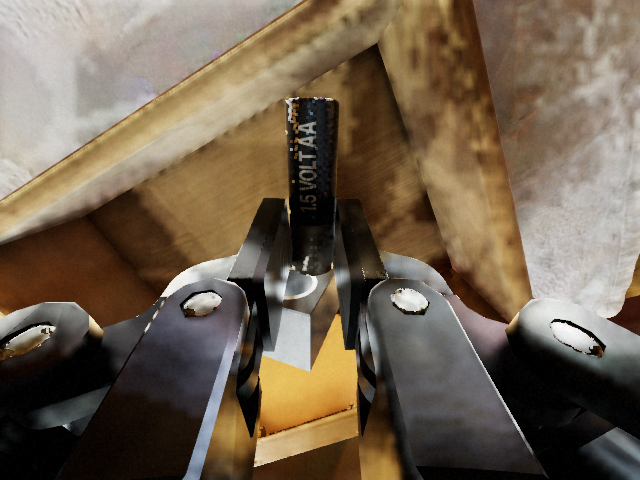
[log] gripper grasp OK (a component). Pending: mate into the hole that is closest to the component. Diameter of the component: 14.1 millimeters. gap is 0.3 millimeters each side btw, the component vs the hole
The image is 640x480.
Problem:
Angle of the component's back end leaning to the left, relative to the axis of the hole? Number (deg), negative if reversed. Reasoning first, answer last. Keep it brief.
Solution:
Leading end at (312, 268)
50 mm back along its center line: (312, 101)
If it were straight, that would be at (313, 101)
The difference has a component of 1.4 px to the left
At about 3.91 px/mm, that's 1.4 / 3.91 = 0.4 mm
Its back end leans asin(0.4 / 50) = 0° that way
=> 0
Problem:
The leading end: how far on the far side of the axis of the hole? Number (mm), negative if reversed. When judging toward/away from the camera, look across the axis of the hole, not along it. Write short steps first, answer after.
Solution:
Leading end at (312, 268), hole at (290, 281)
Gap along the axis ≈ 2.4 mm
Pushed straight in, it lands at (312, 274)
Its miss has a component of 6.7 px further from the camera
Scale that way ≈ 1.7 px/mm
Offset = 6.7 / 1.7 = 3.9 mm
=> 3.9
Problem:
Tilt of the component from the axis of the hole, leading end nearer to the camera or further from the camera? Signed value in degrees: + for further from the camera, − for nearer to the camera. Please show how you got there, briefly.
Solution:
If it were straight, the component would be seen about 58° from end-on
It's seen about 59° from end-on
Its back end leans 59 - 58 = 1° further from the camera, so its leading end points nearer to the camera
=> -1
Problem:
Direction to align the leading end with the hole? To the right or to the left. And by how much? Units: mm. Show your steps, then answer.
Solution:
Leading end at (312, 268), hole at (290, 281)
Gap along the axis ≈ 2.4 mm
Pushed straight in, it lands at (312, 274)
Its miss has a component of 22.5 px to the right
Scale that way ≈ 2.97 px/mm
Offset = 22.5 / 2.97 = 7.6 mm
=> 7.6 mm left
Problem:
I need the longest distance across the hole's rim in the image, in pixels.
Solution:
45
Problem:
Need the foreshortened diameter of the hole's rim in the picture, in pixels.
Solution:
26
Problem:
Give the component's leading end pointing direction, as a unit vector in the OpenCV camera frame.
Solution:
[-0.01, 0.91, 0.42]
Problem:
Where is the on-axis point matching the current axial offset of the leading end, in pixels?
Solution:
(290, 275)
